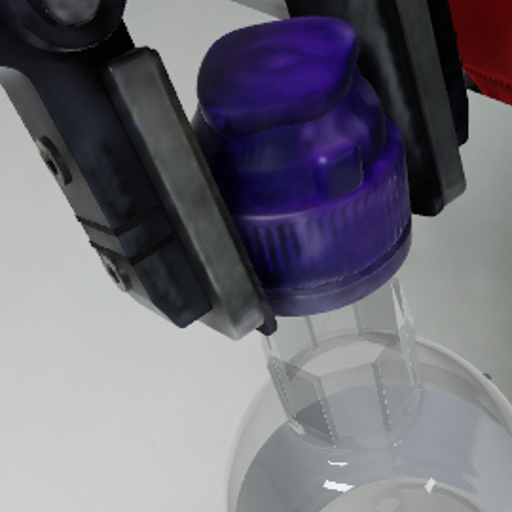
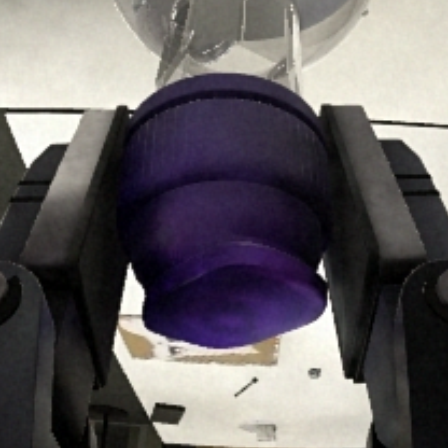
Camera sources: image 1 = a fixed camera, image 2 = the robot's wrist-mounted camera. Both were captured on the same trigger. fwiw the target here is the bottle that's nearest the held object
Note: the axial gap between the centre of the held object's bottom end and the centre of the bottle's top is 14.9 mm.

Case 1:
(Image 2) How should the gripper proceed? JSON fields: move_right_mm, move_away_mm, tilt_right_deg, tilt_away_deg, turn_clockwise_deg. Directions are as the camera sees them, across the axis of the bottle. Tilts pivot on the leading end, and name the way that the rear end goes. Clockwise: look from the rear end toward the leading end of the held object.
{"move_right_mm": 0.1, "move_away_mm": 2.6, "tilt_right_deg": -4, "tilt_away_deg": 1, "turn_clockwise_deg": 0}
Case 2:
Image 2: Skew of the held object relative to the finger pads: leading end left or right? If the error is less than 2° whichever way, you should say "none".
none
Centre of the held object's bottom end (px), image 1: (305, 244)
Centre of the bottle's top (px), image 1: (333, 318)
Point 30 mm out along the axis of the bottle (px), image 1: (294, 168)
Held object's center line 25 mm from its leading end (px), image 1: (274, 87)
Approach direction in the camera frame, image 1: [0.22, 0.59, 0.78]
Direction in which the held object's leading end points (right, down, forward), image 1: [0.17, 0.64, 0.75]
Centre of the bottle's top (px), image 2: (229, 99)
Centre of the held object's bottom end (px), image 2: (224, 151)
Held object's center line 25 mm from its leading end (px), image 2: (226, 292)
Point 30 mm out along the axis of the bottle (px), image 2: (217, 241)
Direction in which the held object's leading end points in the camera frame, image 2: [-0.03, -0.78, 0.63]
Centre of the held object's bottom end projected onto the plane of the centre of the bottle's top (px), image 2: (230, 88)
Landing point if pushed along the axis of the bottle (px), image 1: (323, 310)
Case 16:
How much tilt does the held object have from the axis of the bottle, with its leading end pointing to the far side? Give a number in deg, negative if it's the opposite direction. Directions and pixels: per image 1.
-2.5
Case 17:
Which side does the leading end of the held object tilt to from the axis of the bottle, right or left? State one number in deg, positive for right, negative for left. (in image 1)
-3.2
